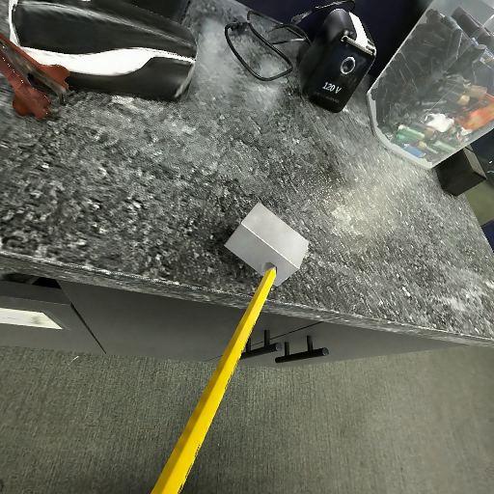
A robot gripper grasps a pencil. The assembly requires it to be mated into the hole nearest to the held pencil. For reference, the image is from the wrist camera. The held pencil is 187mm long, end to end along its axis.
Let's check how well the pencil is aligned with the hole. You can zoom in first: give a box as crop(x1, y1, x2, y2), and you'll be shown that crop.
crop(220, 230, 320, 330)
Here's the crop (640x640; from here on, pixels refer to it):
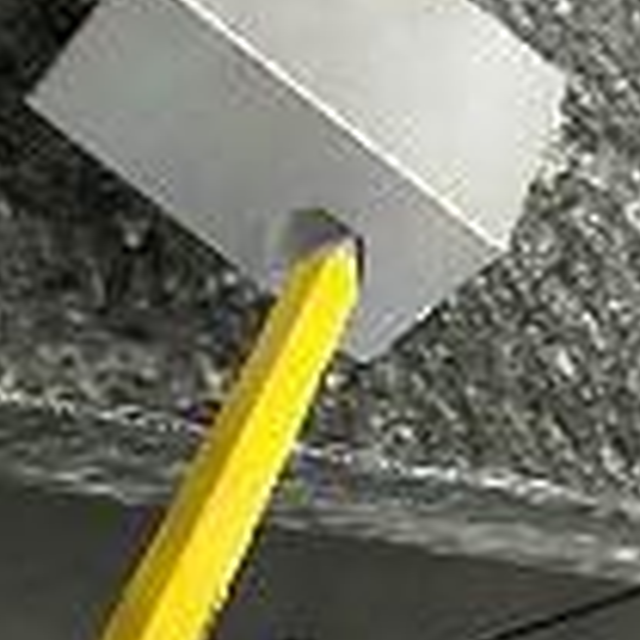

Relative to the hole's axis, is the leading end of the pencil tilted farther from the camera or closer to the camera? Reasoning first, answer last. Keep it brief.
Leading end at (348, 236)
50 mm back along its center line: (220, 500)
If it were straight, that would be at (188, 559)
The difference has a component of 59.6 px closer to the camera
At about 6.59 px/mm, that's 59.6 / 6.59 = 9.0 mm
Its rear end leans asin(9.0 / 50) = 10° that way, so its leading end points farther from the camera
Final answer: Farther

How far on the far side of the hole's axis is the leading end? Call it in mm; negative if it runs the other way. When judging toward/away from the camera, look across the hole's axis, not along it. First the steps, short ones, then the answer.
Leading end at (348, 236), hole at (314, 250)
Gap along the axis ≈ 2.0 mm
Pushed straight in, it lands at (353, 225)
Its miss has a component of 39.6 px closer to the camera
Scale that way ≈ 6.18 px/mm
Offset = 39.6 / 6.18 = 6.4 mm
Final answer: -6.4
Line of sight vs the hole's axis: 43°
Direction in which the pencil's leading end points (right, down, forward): [0.32, -0.41, 0.85]
